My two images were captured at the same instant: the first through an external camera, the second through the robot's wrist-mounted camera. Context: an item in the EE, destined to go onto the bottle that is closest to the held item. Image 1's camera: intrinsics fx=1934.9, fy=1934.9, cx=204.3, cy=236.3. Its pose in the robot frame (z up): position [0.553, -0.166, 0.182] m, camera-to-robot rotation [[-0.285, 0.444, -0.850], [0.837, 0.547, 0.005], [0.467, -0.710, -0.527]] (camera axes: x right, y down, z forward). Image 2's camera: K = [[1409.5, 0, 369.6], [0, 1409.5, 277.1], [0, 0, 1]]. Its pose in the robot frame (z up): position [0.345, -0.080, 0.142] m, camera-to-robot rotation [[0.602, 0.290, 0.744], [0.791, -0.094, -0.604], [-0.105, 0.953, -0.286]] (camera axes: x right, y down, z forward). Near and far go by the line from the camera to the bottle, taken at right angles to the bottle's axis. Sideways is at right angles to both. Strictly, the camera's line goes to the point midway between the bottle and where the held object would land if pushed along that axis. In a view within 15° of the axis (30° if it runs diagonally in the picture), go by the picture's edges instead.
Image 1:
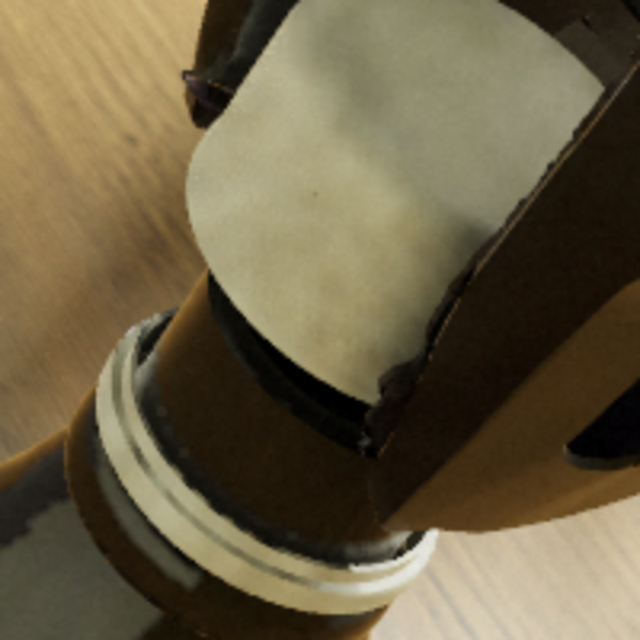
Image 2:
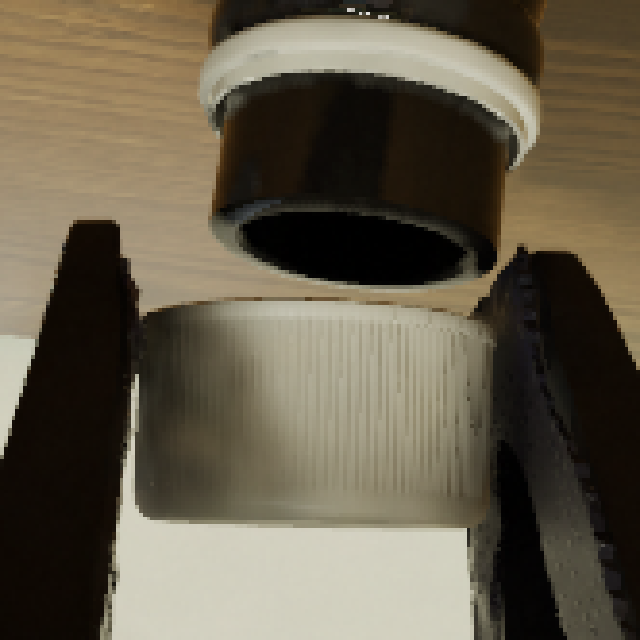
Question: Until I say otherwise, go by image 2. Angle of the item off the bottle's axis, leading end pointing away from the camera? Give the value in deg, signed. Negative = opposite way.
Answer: -5
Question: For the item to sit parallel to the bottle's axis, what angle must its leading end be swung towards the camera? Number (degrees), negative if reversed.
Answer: -5
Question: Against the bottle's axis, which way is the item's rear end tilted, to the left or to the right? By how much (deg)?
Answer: Right, 5°
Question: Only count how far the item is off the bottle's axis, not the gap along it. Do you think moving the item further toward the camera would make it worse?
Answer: No
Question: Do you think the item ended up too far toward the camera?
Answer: No
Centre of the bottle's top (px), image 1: (356, 338)
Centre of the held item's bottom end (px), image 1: (369, 256)
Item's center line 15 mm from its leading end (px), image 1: (477, 114)
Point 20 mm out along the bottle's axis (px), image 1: (504, 140)
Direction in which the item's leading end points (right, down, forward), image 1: [-0.43, 0.65, 0.63]
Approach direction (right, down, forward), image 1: [-0.47, 0.71, 0.53]
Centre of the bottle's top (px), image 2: (353, 251)
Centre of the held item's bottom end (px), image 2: (317, 328)
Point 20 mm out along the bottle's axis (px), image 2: (325, 490)
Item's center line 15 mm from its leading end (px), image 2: (311, 510)
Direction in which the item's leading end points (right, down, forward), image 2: [0.02, -0.98, 0.19]
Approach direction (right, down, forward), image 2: [0.11, -0.95, 0.29]
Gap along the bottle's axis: 6.4 mm
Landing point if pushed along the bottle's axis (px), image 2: (326, 255)
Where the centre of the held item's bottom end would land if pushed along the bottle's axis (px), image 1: (325, 317)
